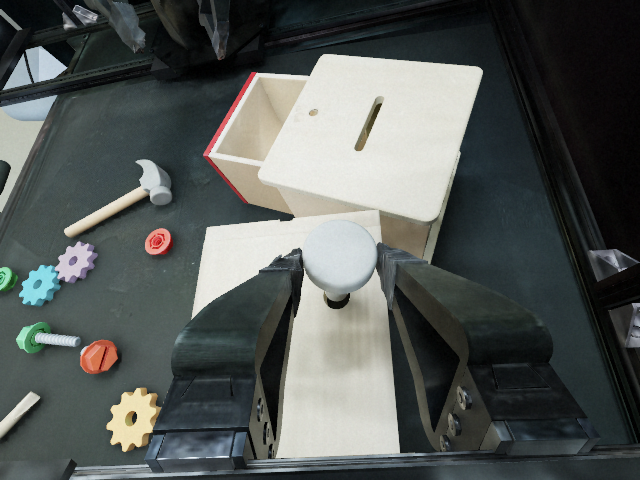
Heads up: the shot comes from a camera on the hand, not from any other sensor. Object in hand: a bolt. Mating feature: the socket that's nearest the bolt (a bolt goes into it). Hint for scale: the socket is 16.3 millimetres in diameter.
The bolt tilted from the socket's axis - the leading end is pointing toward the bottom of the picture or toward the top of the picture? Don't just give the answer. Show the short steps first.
Leading end at (336, 290)
50 mm back along its center line: (339, 255)
If it were straight, that would be at (318, 263)
The difference has a component of 6.7 px toward the top of the picture
At about 2.06 px/mm, that's 6.7 / 2.06 = 3.3 mm
Its top leans asin(3.3 / 50) = 4° that way, so its leading end points toward the bottom of the picture
So: Down

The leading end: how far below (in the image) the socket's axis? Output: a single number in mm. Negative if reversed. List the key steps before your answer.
Leading end at (336, 290), socket at (336, 295)
Gap along the axis ≈ 3.3 mm
Pushed straight in, it lands at (337, 291)
Its miss has a component of 3.8 px toward the top of the picture
Scale that way ≈ 1.62 px/mm
Offset = 3.8 / 1.62 = 2.3 mm
So: -2.3

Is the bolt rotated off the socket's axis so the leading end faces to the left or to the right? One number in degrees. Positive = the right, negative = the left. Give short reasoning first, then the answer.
Leading end at (336, 290)
50 mm back along its center line: (339, 255)
If it were straight, that would be at (318, 263)
The difference has a component of 21.2 px to the right
At about 2.16 px/mm, that's 21.2 / 2.16 = 9.8 mm
Its top leans asin(9.8 / 50) = 11° that way, so its leading end points to the left
So: -11

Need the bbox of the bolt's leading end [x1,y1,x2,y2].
[324, 279, 347, 301]

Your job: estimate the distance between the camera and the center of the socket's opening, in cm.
19.3 cm

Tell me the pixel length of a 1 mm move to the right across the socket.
1.6

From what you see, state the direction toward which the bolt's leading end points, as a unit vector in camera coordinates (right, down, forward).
[0.02, 0.46, 0.89]

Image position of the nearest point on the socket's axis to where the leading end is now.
(335, 294)
